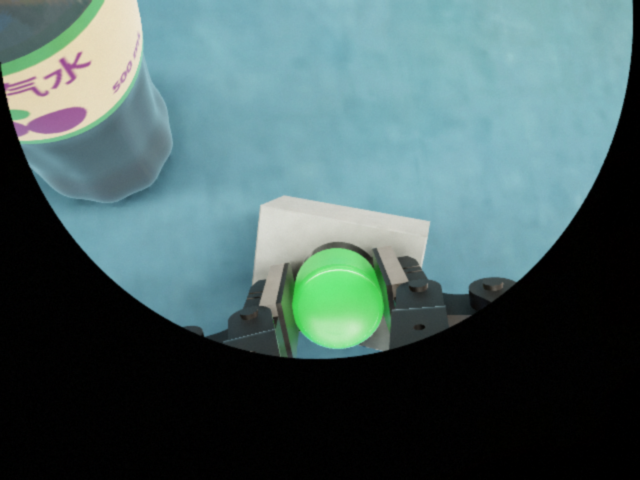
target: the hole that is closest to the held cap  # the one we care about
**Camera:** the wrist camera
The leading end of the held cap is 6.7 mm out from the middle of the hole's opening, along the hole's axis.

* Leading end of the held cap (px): (336, 287)
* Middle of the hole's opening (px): (340, 282)
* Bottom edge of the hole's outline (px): (339, 322)
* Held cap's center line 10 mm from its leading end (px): (337, 298)
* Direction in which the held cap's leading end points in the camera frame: [0.01, -0.28, 0.96]
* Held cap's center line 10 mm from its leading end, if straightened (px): (330, 296)
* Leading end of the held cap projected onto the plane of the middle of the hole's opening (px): (340, 282)
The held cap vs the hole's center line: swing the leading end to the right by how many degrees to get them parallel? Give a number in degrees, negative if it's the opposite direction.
+13.7
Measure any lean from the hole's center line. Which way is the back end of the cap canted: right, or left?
It's canted right.
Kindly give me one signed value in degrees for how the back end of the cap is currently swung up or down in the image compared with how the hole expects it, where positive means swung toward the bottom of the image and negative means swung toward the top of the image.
+3.6°
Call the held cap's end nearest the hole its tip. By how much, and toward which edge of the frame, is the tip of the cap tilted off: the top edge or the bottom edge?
3.6° toward the top edge
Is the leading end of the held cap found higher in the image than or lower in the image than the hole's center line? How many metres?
0.0002 m higher
